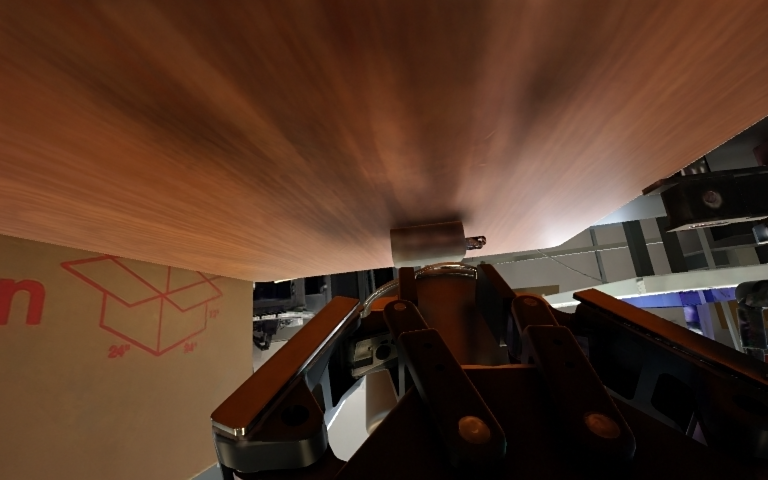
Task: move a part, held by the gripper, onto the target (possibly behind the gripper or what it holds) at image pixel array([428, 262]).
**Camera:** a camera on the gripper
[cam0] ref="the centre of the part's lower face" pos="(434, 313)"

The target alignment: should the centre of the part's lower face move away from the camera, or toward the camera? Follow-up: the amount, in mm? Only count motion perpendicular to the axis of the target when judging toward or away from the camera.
Hard to tell from this view: somewhere between 1.0 mm away and 19.0 mm away. I'd look again from closer, or from another side.

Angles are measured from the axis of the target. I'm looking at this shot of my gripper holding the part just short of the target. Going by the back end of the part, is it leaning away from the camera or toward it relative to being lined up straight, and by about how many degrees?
Toward the camera, 28°

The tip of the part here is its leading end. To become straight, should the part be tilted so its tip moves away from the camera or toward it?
It should be tilted so its tip moves toward the camera.

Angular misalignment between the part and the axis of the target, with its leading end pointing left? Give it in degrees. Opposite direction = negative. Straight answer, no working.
1

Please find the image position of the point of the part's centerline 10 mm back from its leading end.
(436, 327)

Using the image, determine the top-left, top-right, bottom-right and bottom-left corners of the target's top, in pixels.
(392, 262), (467, 254), (460, 262), (395, 269)

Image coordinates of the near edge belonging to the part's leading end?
(428, 268)

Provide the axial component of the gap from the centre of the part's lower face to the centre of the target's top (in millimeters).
34.1 mm

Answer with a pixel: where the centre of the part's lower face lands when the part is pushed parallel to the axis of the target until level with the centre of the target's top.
(428, 261)

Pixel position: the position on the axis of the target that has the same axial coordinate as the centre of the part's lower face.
(435, 313)

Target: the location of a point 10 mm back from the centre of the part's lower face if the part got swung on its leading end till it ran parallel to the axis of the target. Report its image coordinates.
(436, 329)
